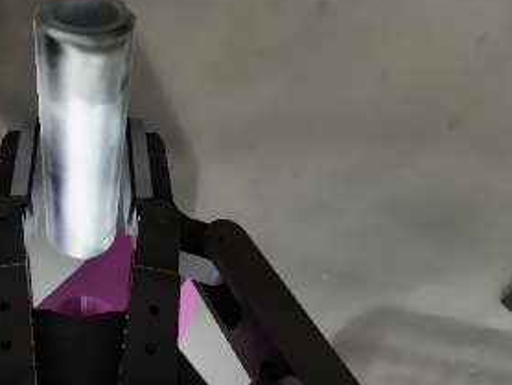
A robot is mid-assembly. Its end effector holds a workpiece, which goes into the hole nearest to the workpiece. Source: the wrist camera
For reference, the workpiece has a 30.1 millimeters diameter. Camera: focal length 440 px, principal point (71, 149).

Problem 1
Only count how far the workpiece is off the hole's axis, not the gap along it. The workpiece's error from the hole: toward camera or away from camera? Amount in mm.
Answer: Away from camera, 13.7 mm.
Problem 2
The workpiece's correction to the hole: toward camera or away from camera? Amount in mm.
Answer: Toward camera, 13.7 mm.
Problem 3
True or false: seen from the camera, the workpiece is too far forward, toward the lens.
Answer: False
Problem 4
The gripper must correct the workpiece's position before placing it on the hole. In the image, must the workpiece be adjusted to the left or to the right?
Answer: To the right
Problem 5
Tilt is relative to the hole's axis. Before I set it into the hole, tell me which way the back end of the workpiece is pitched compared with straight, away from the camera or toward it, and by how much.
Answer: Toward the camera by 12°
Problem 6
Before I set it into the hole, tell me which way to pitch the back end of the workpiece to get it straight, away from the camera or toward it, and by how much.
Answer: Away from the camera by 12°
